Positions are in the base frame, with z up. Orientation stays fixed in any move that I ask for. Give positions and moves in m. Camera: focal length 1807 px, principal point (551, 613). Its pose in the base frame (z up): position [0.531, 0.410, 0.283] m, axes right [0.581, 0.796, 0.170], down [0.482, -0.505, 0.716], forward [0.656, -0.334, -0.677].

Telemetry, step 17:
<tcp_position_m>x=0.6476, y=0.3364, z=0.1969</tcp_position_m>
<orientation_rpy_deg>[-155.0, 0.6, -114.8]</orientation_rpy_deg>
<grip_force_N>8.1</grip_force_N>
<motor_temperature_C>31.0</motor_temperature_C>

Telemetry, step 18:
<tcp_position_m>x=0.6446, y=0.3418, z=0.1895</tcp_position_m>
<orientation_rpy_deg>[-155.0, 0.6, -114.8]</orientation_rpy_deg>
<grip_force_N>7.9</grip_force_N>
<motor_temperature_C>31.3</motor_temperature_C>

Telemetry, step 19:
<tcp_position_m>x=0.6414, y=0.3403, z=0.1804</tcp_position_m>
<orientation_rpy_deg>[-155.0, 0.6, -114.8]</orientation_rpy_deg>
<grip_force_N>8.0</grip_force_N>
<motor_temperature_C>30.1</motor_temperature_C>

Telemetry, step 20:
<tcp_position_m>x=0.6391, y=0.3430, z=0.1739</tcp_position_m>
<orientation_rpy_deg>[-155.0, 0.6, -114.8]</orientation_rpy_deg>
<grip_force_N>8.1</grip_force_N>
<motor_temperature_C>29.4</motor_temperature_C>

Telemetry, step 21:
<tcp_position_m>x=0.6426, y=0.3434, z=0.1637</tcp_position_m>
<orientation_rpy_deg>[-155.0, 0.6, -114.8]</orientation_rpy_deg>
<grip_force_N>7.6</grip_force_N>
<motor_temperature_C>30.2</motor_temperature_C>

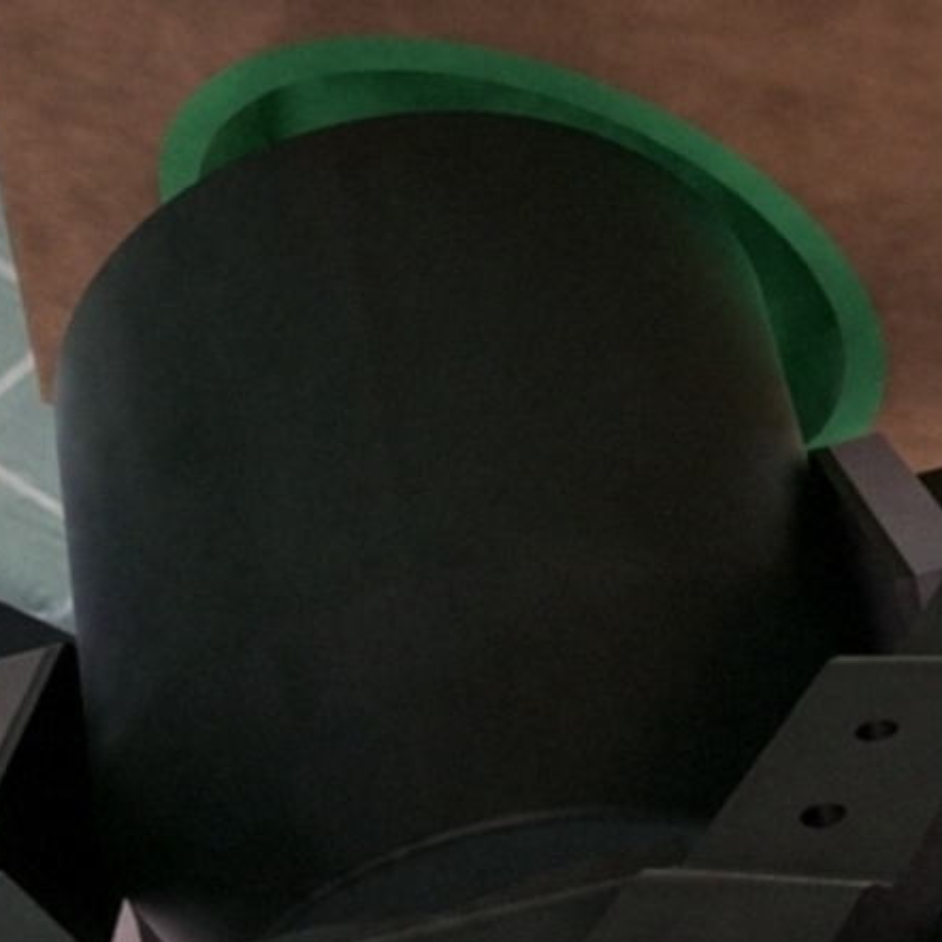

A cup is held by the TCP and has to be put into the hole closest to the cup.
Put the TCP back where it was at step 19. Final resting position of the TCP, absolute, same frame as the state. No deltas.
x=0.6414, y=0.3403, z=0.1804

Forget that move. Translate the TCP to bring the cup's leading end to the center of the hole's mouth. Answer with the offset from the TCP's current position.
x=0.0091, y=0.0095, z=-0.0180

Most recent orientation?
[-155.0, 0.6, -114.8]
